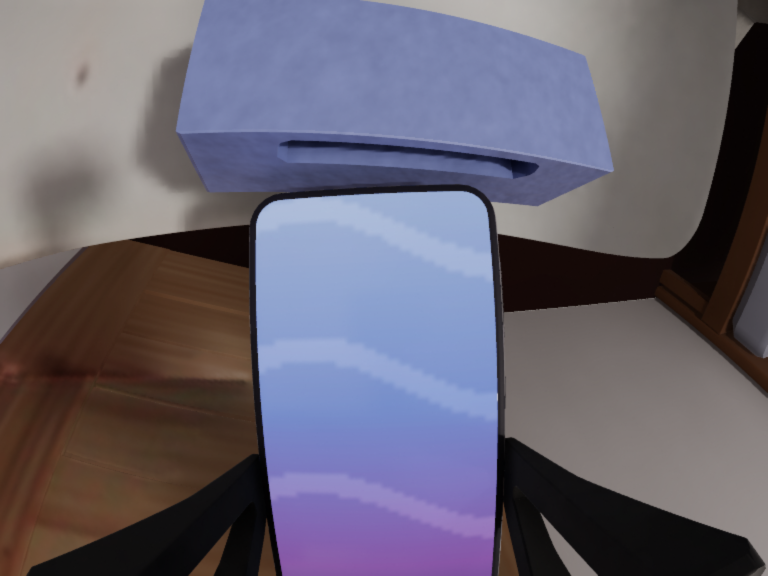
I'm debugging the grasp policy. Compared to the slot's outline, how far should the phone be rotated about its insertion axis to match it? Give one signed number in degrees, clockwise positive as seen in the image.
15.2°
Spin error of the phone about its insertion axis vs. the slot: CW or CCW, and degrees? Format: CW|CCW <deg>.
CCW 15.2
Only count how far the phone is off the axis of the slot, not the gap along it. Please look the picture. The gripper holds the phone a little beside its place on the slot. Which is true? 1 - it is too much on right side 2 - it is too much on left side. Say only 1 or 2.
2
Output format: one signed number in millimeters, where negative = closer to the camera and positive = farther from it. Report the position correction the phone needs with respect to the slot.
-6.9
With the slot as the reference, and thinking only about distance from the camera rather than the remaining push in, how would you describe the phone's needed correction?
Closer to the camera
